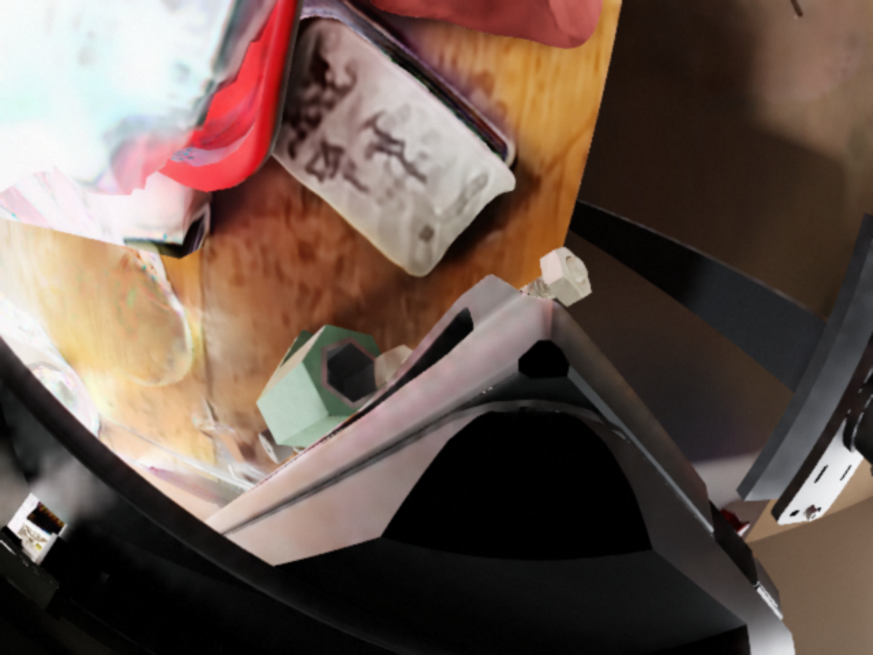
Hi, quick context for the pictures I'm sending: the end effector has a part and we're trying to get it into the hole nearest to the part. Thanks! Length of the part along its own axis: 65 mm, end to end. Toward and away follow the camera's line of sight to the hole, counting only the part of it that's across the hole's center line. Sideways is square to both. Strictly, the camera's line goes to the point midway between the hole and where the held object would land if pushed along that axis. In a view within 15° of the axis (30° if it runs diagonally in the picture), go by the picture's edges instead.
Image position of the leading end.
(394,377)
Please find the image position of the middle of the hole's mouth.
(351,371)
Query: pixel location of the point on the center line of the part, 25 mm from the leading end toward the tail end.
(451,344)
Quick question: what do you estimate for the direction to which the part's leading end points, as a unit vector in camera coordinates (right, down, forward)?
[-0.64, 0.42, 0.64]
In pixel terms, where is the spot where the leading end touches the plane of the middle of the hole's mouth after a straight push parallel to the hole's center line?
(390,379)
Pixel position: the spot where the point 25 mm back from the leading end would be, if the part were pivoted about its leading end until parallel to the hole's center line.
(451,344)
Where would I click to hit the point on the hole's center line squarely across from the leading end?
(355,369)
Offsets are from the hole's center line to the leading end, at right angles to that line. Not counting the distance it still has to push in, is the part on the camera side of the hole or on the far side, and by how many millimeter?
On the far side, 11.0 mm.
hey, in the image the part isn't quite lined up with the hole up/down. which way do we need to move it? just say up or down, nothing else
up
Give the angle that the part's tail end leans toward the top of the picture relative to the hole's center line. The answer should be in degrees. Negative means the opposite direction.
0
